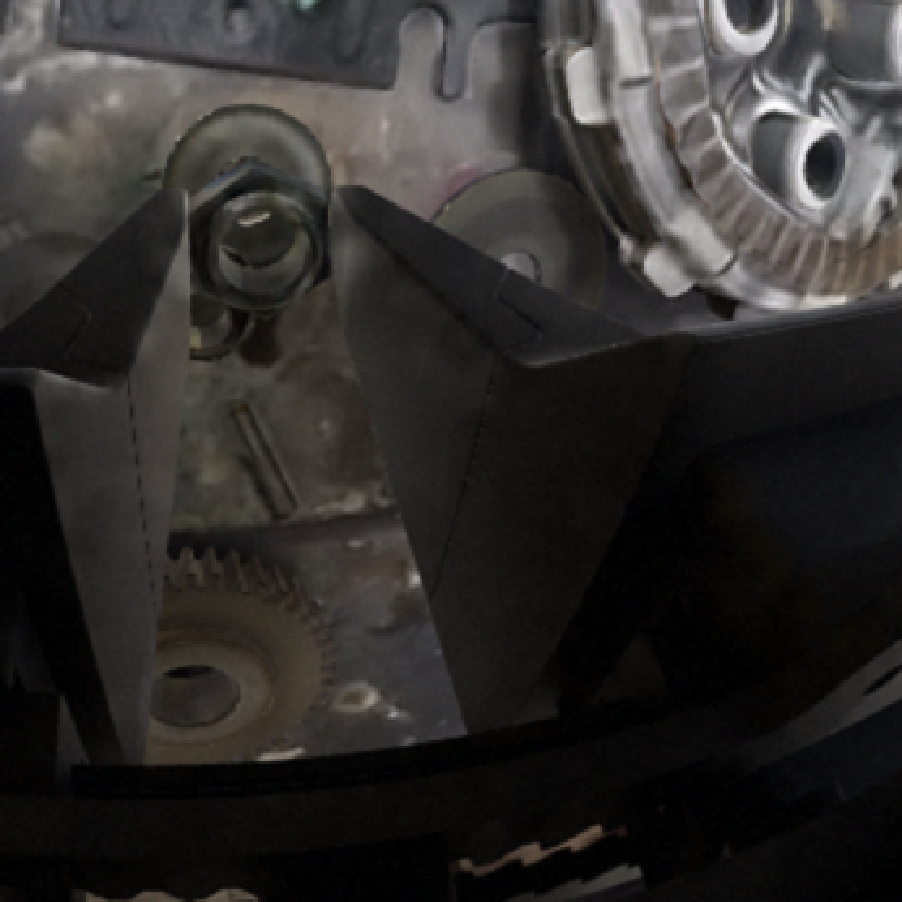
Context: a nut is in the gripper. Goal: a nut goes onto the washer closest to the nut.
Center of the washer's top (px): (248, 191)
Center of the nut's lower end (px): (256, 230)
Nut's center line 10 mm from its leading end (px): (262, 255)
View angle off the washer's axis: 14 degrees
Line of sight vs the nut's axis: 20 degrees
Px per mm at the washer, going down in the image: 5.9
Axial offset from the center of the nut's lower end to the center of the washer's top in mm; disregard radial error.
Hard to tell when looking along the axis: about 6 to 21 mm. A look from the side would settle it.
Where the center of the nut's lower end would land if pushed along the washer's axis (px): (240, 209)
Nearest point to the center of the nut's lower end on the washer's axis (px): (265, 209)
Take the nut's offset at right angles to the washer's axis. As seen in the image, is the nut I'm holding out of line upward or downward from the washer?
downward
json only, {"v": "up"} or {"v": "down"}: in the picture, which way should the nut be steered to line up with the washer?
{"v": "up"}
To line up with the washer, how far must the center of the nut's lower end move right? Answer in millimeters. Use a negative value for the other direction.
1.4
